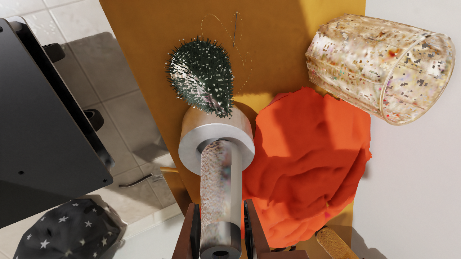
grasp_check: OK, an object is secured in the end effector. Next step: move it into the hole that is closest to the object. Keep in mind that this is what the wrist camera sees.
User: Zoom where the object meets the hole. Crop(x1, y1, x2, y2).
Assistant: crop(120, 19, 360, 259)
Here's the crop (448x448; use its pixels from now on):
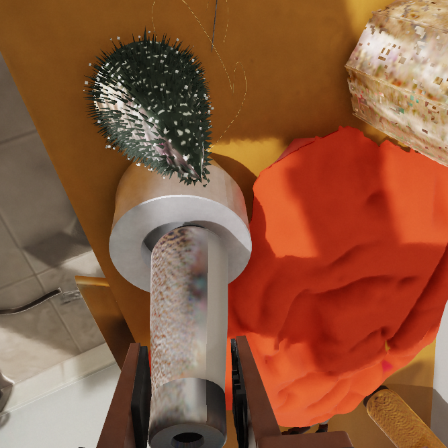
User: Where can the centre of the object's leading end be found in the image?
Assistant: [189, 245]
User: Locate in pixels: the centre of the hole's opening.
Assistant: [180, 251]
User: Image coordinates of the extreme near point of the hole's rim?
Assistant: [180, 221]
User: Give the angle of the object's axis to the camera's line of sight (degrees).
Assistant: 41°
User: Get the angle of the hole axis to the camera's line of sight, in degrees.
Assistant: 45°
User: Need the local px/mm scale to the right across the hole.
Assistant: 1.7
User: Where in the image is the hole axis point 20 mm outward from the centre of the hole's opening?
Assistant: [180, 277]
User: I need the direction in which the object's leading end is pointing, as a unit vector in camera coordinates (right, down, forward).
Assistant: [-0.03, -0.59, 0.80]
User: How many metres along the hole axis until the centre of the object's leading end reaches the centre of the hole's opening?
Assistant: 0.0053 m
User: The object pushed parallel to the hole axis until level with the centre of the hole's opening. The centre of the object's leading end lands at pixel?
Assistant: [189, 239]
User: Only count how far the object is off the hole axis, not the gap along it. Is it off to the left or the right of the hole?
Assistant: right
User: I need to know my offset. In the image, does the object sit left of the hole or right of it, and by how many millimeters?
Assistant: Right of it, 5.2 mm
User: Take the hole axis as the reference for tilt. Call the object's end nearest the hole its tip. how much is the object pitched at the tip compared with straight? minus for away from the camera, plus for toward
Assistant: -2°
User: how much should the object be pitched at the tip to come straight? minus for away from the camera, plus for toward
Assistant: +2°
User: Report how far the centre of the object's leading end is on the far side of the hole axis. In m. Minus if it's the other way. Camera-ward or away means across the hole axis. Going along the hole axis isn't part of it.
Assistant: -0.0101
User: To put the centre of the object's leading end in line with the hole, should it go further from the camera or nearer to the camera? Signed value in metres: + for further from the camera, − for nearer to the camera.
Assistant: 0.0101
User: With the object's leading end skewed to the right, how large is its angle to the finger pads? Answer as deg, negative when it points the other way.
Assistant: 2
